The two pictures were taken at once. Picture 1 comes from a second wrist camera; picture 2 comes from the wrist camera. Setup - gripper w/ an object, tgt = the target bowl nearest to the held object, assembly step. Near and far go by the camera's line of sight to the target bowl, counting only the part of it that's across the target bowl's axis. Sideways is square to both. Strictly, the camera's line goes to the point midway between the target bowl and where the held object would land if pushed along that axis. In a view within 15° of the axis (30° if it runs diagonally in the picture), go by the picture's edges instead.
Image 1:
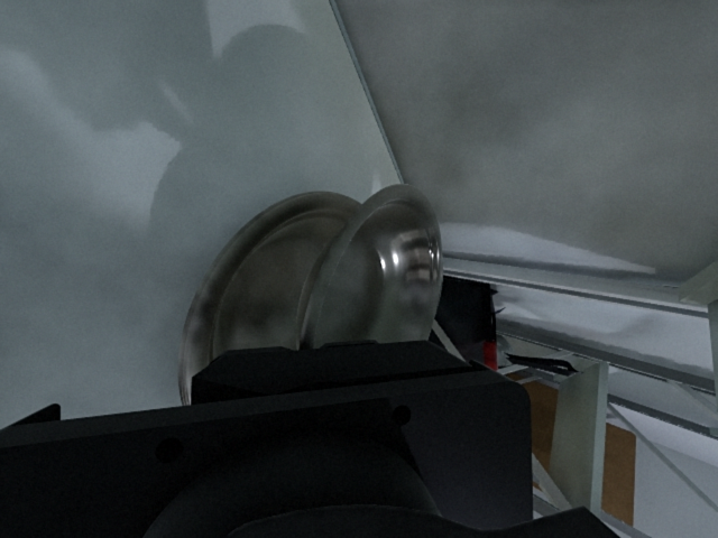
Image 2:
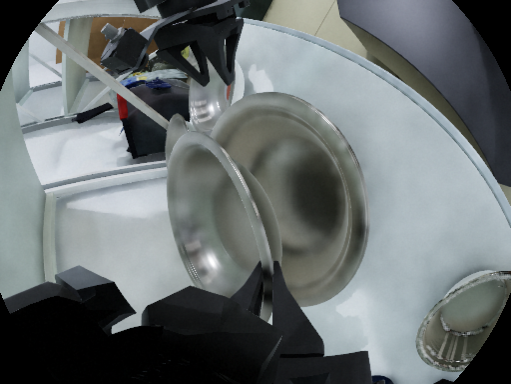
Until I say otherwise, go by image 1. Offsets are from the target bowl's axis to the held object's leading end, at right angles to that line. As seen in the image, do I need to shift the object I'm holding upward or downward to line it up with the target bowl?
downward
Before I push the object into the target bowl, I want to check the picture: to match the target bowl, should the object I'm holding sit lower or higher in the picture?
lower
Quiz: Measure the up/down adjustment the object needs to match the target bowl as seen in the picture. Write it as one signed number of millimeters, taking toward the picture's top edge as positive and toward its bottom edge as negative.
-28.3 mm
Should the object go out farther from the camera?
No
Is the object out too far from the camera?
Yes
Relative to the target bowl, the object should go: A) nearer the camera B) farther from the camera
A
